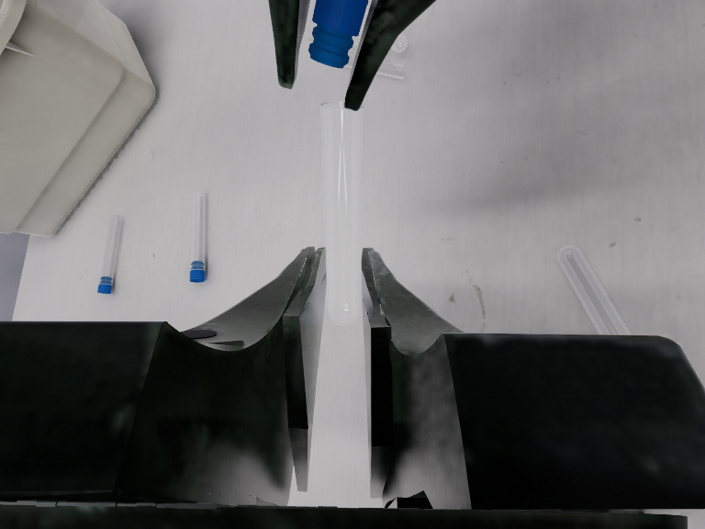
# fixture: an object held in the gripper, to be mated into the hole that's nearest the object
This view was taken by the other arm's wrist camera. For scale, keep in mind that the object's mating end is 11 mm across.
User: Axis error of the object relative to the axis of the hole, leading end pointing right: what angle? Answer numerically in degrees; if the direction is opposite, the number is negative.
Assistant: -16.4

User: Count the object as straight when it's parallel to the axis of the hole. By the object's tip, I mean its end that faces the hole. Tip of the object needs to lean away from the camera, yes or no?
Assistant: No

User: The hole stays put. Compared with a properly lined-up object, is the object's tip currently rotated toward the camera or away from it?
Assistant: The tip is rotated 2.2° away from the camera.

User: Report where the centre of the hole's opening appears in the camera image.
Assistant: (341, 104)

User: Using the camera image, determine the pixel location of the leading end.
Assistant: (326, 62)

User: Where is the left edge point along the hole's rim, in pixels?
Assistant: (321, 104)

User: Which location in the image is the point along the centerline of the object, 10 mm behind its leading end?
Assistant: (336, 21)

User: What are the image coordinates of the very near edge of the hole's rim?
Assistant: (342, 109)

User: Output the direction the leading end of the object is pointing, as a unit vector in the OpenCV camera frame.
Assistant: [-0.29, 0.81, 0.51]

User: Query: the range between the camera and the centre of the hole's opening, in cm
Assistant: 12.6 cm

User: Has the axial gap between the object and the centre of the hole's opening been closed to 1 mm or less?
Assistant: no

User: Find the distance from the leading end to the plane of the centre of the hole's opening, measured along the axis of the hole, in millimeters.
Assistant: 11

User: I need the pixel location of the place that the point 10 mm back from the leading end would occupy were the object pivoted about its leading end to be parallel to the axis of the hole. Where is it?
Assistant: (325, 19)

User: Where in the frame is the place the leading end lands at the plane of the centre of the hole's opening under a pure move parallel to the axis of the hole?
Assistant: (327, 103)

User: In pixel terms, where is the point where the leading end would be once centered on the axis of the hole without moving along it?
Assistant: (341, 63)
